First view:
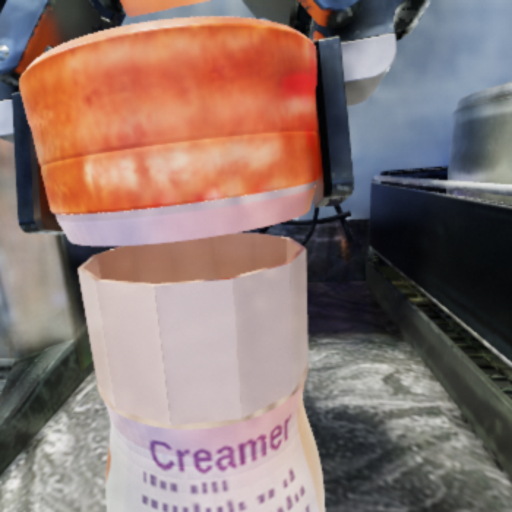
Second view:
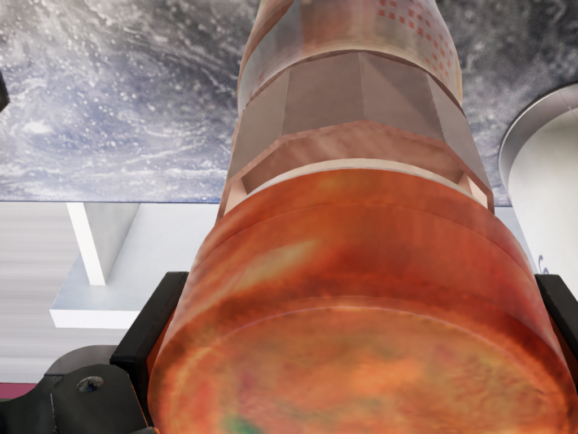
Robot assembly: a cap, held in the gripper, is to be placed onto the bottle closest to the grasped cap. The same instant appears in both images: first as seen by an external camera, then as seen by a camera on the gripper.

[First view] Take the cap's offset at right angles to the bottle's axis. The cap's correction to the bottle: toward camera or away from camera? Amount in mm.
Away from camera, 3.0 mm.
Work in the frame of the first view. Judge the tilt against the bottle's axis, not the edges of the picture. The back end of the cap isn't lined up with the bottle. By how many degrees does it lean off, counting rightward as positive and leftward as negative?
-2°
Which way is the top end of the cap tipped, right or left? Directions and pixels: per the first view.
It's tipped left.
